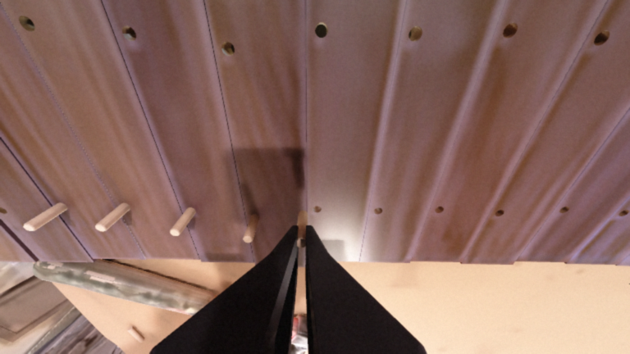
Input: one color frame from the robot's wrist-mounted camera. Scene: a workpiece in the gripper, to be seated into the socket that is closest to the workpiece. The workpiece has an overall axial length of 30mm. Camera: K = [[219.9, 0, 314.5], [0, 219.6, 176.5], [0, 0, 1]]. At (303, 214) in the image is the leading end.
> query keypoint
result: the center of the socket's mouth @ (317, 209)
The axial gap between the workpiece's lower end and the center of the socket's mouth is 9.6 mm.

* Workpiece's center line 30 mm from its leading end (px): (301, 243)
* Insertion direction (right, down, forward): [0.00, -0.52, 0.86]
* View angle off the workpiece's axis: 26 degrees
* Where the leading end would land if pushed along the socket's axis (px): (304, 204)

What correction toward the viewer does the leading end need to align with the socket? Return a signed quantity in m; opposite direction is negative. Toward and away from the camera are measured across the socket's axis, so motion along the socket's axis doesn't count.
-0.004

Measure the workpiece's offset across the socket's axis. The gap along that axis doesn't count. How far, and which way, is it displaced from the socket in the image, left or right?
8 mm left

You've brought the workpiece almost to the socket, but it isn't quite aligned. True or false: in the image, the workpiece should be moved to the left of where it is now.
False

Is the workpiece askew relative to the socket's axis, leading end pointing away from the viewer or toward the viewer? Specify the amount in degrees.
Away, 15 degrees

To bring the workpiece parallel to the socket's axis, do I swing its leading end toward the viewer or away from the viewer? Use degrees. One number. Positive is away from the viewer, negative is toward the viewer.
-15
